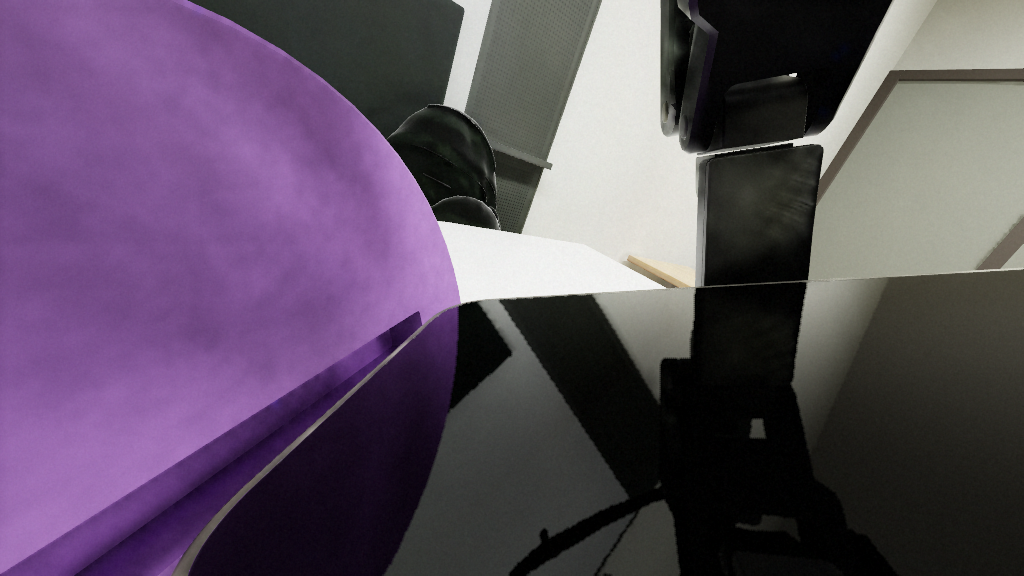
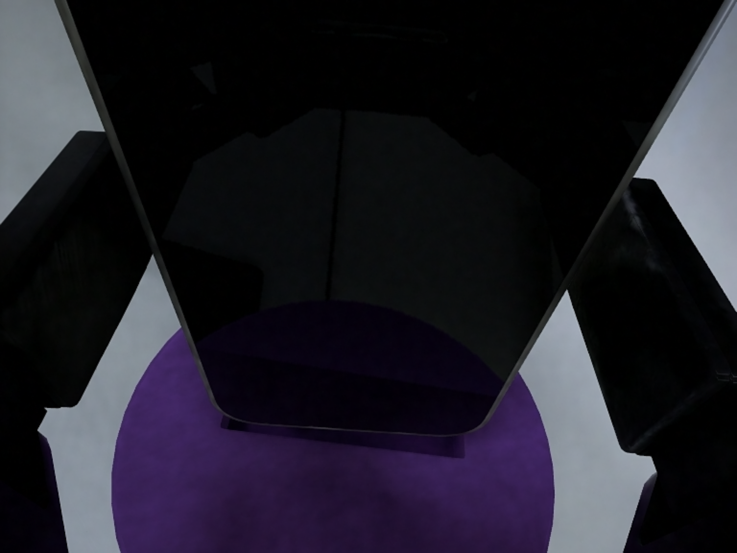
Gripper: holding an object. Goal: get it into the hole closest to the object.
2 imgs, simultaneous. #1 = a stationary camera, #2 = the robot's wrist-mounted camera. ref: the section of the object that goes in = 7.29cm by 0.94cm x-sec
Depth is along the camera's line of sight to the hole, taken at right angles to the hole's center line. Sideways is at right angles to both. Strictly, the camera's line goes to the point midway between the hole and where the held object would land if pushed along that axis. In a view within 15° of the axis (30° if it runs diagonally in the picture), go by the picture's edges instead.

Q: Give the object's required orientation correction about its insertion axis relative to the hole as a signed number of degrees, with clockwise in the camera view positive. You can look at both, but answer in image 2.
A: 2°

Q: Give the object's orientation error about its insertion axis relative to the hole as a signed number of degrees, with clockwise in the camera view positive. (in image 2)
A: -2°

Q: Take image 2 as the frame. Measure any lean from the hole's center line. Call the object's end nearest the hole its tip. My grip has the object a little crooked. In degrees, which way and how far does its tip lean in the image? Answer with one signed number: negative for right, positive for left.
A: -4°

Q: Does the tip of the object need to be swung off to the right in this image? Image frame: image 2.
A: No.

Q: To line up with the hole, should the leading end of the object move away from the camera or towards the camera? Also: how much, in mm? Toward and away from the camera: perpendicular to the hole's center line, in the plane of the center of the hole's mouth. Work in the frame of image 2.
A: 3 mm away

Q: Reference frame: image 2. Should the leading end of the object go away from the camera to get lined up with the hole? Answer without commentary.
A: yes
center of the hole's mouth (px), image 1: (322, 402)
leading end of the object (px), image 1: (376, 392)
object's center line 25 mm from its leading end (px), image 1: (510, 393)
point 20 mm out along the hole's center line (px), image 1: (410, 409)
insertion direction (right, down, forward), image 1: [-0.96, 0.04, 0.29]
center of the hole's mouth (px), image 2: (346, 425)
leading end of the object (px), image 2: (350, 416)
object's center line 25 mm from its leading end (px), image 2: (354, 371)
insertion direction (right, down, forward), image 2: [-0.14, 0.65, 0.74]
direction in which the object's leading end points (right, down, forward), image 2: [-0.07, 0.66, 0.75]
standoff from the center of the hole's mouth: 13 mm
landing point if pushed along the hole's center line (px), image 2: (345, 435)
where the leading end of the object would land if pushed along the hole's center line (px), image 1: (317, 389)

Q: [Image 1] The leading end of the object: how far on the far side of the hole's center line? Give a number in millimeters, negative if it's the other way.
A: -2

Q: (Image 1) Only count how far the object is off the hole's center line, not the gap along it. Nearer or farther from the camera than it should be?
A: nearer
